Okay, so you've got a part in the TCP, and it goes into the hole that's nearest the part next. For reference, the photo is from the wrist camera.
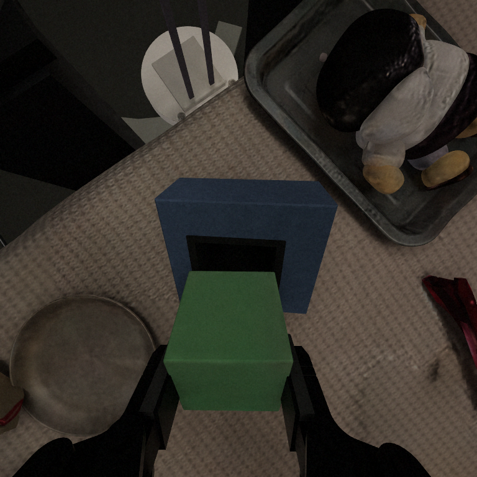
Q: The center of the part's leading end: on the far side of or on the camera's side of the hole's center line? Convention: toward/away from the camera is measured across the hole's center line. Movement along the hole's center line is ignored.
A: far side

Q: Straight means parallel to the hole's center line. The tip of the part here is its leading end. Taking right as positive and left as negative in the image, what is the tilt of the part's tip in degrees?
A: -4°

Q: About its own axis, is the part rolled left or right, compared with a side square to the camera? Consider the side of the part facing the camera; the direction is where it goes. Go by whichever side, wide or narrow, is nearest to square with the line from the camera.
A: left
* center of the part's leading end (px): (233, 299)
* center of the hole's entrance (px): (235, 275)
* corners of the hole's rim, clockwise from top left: (194, 242), (277, 246), (269, 302), (203, 297)
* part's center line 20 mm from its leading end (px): (231, 327)
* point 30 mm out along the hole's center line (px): (230, 312)
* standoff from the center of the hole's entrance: 15.1 mm
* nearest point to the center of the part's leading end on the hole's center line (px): (233, 291)
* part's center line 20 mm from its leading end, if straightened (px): (228, 327)
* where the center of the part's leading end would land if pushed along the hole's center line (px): (235, 282)
